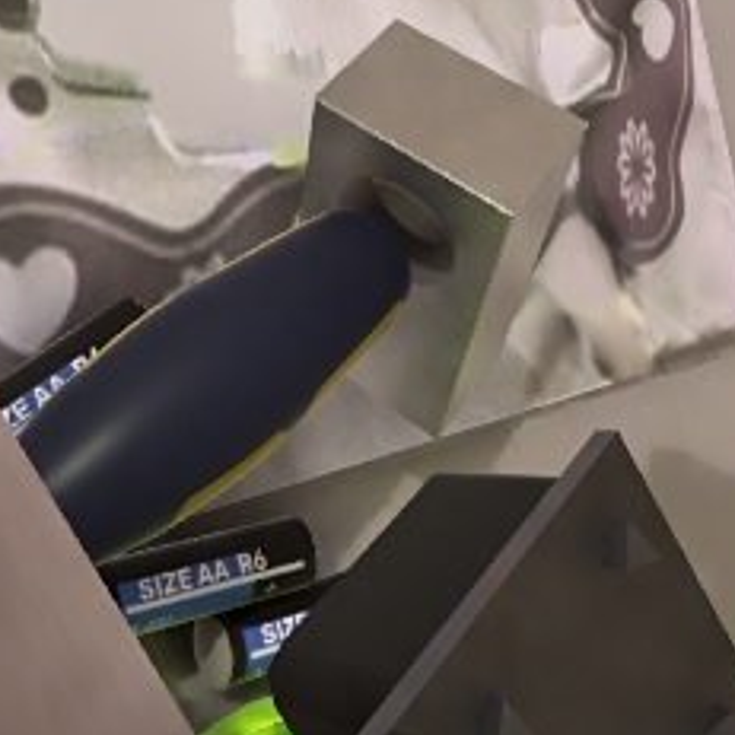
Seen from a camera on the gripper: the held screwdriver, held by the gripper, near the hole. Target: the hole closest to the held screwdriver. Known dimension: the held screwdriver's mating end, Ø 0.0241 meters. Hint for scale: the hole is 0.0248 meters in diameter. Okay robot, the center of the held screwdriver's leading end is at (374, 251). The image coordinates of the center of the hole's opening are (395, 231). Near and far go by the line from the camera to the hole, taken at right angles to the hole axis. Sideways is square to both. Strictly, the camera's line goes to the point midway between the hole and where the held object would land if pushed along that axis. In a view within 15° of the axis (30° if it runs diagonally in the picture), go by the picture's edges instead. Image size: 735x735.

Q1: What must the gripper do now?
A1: Tilt the held screwdriver's tail end 9 degrees right, pivoting on its leading end. Move the held screwdriver 4.5 mm closer to the camera. Then guide it straight in.
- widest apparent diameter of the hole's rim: 139 px
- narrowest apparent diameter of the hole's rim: 77 px
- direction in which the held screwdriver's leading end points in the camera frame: [0.70, -0.43, 0.57]
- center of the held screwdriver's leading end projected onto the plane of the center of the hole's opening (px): (384, 240)
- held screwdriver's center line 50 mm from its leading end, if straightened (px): (196, 452)
